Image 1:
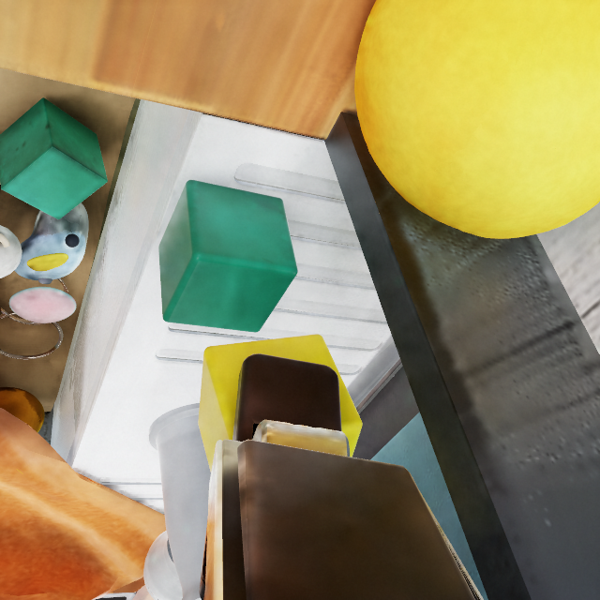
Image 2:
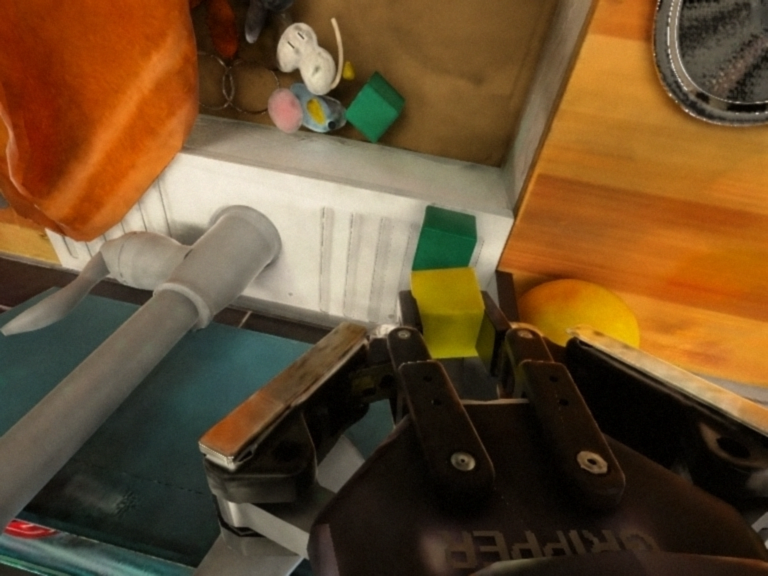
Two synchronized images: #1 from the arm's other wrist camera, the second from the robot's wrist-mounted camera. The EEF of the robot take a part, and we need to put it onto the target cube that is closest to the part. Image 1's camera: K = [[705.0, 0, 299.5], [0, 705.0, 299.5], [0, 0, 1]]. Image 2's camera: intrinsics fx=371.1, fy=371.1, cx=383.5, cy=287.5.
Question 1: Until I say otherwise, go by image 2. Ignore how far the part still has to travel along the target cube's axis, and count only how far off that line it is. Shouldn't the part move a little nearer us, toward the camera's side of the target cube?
Yes
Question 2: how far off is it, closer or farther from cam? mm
farther, 3.7 mm
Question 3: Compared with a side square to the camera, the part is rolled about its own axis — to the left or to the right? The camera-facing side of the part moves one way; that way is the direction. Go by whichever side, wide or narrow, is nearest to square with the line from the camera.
Right
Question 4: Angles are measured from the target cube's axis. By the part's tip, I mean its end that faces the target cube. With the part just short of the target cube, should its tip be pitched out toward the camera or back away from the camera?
Back away from the camera
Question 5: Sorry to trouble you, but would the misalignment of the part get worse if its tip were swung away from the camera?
No
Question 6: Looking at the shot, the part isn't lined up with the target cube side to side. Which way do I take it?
Left
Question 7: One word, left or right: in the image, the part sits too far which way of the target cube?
right
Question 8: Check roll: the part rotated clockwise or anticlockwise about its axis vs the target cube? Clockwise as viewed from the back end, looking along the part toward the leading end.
Anticlockwise
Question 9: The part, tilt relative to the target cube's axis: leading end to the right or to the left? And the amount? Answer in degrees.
10 deg left
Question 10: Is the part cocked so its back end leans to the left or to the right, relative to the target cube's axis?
Right
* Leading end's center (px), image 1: (257, 377)
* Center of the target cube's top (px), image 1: (230, 299)
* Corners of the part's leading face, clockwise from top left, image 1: (202, 343), (323, 330), (304, 406), (195, 422)
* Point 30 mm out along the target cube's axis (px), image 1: (245, 395)
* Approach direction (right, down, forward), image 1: [-0.18, -0.79, 0.59]
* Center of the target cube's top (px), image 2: (442, 257)
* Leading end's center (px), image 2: (441, 291)
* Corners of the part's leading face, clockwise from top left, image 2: (410, 269), (473, 265), (469, 311), (412, 314)
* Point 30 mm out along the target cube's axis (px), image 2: (439, 290)
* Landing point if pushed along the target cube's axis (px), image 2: (443, 263)
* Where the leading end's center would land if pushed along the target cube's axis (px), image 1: (244, 297)
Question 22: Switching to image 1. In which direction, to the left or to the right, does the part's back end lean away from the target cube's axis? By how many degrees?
7 deg right
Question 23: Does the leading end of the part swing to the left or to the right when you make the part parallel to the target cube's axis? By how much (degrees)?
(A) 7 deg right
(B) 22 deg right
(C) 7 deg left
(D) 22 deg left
A
